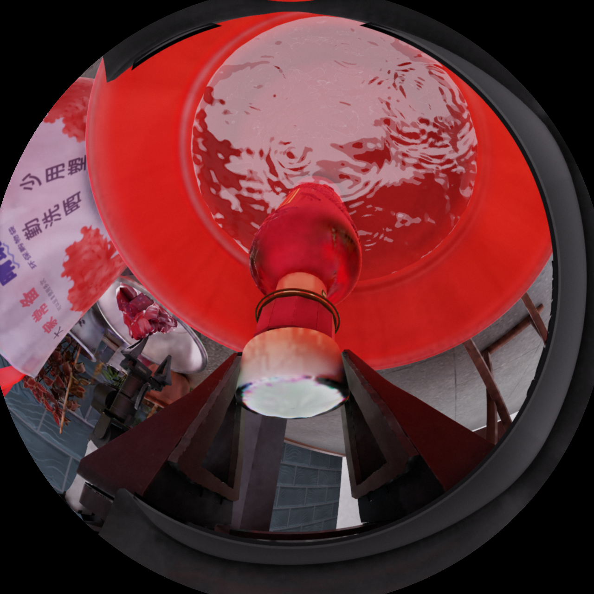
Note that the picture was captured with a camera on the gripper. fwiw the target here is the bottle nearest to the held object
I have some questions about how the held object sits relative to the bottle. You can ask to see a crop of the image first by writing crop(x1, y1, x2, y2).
crop(210, 280, 370, 440)
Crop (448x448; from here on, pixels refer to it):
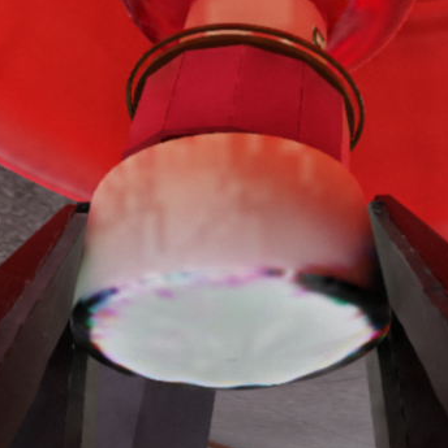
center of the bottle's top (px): (230, 202)
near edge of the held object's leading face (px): (241, 129)
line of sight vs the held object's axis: 56°
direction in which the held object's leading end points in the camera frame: [-0.03, -0.64, 0.77]
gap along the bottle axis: 0.41 cm
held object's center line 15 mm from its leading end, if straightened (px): (215, 303)
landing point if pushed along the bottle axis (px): (231, 201)
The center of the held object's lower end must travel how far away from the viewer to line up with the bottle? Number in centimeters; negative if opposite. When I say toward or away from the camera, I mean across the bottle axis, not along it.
0.03
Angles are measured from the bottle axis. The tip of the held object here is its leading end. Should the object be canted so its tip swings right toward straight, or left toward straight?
Right
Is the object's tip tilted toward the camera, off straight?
No.
